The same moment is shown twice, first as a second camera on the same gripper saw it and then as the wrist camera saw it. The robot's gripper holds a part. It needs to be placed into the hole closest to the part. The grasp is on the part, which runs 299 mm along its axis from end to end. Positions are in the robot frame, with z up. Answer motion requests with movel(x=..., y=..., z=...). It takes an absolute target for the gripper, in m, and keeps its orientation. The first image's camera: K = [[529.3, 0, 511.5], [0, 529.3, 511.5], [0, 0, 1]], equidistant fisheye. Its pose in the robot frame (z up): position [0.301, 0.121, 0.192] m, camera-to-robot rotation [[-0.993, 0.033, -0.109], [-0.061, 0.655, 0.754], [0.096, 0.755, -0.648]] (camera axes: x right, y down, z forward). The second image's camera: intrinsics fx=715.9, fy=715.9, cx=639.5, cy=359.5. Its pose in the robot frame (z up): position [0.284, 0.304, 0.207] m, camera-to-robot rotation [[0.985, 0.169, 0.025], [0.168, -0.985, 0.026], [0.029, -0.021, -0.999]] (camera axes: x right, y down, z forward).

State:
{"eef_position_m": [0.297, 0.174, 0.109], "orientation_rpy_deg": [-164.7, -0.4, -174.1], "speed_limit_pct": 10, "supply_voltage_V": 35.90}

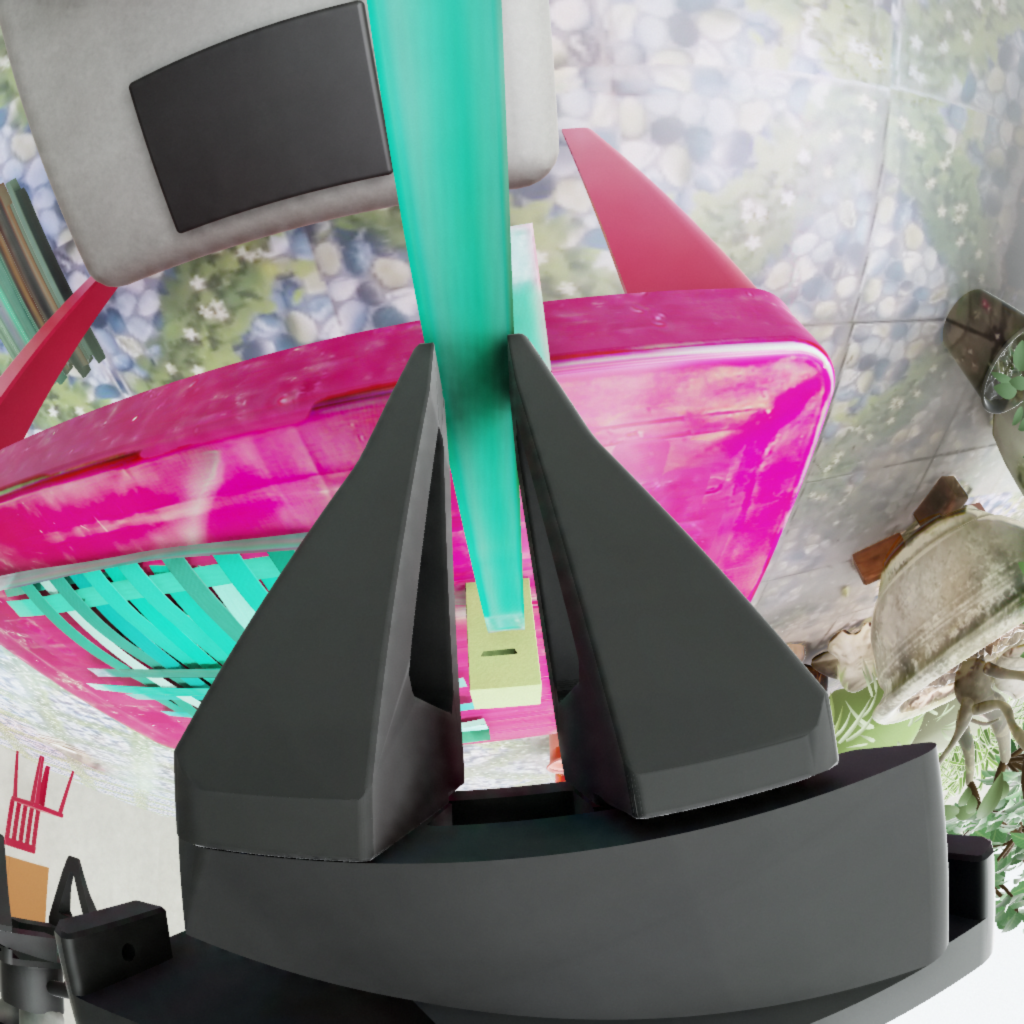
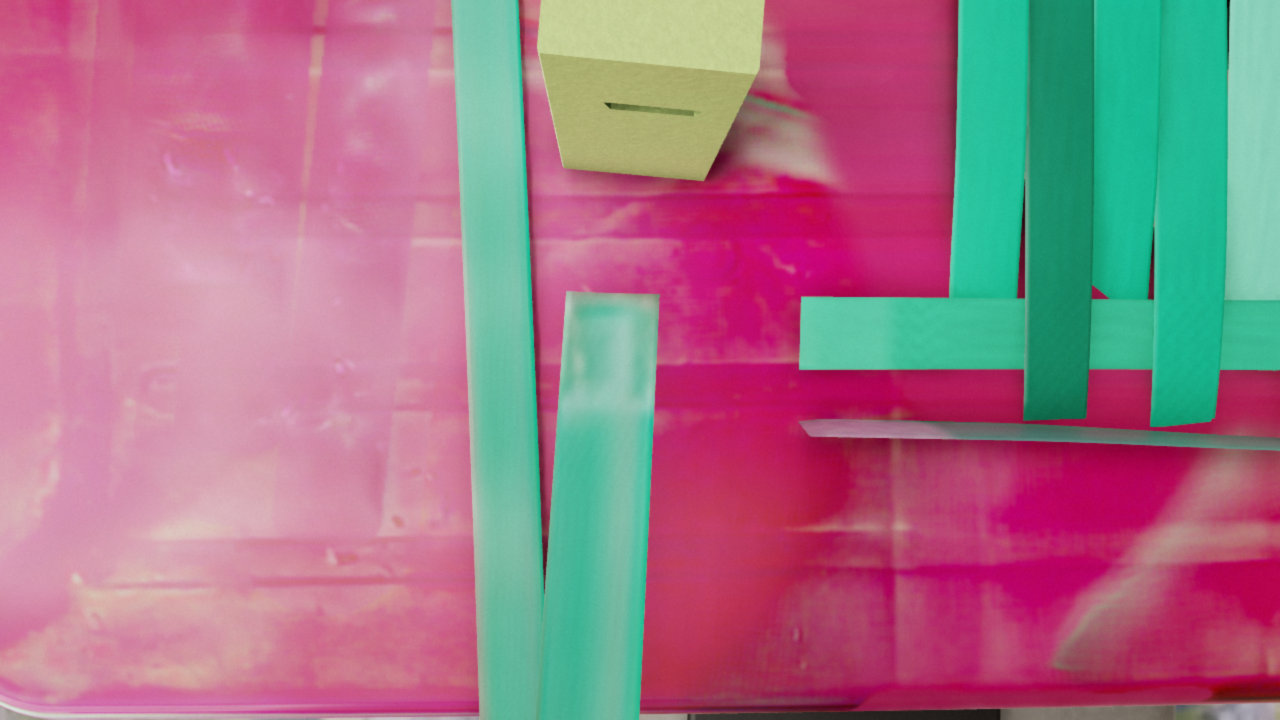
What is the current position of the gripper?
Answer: [0.297, 0.174, 0.109]
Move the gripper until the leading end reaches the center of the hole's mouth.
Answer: movel(x=0.298, y=0.207, z=0.103)
